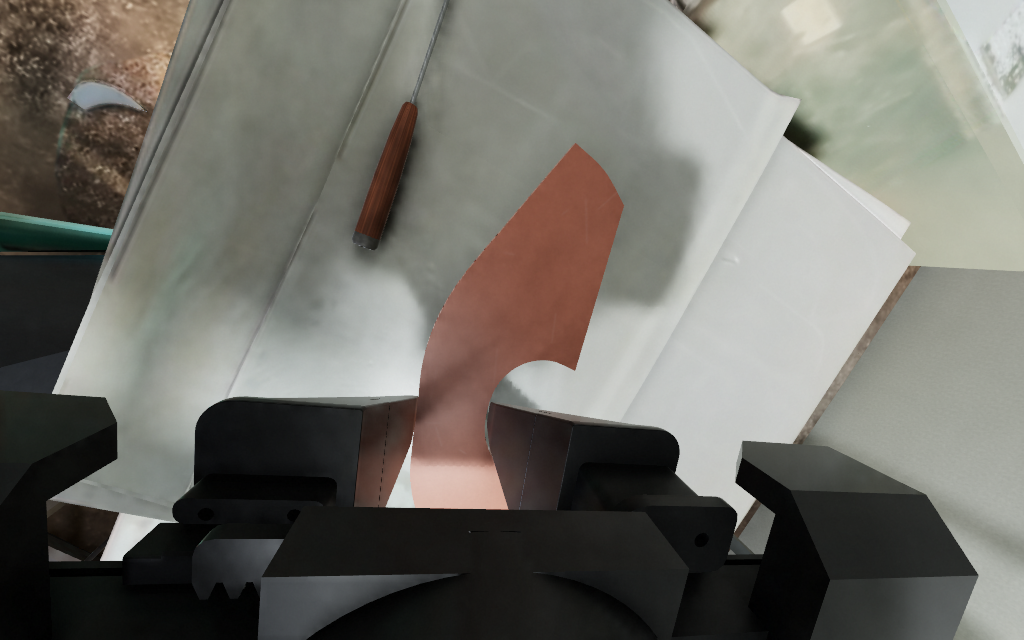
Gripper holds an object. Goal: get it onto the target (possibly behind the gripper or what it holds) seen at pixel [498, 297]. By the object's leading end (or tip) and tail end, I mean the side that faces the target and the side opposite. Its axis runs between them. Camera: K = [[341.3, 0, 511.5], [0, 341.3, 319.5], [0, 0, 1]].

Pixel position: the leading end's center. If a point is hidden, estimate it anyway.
x=500, y=379
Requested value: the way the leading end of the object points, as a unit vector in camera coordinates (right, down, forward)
[-0.15, -0.29, 0.94]
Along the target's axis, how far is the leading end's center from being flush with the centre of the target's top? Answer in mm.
Hard to tell from nearly end-on: about 47 to 67 mm. A look from the side would help.
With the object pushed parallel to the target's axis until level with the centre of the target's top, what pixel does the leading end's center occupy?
x=488, y=347
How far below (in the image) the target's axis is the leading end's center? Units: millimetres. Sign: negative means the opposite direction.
28
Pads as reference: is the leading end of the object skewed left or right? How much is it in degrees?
Can't tell exactly from this view: somewhere between 14° left and 21° right. I'd look again from closer, or from another side.
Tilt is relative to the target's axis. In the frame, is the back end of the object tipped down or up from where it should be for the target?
down
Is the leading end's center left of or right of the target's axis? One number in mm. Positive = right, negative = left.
-6
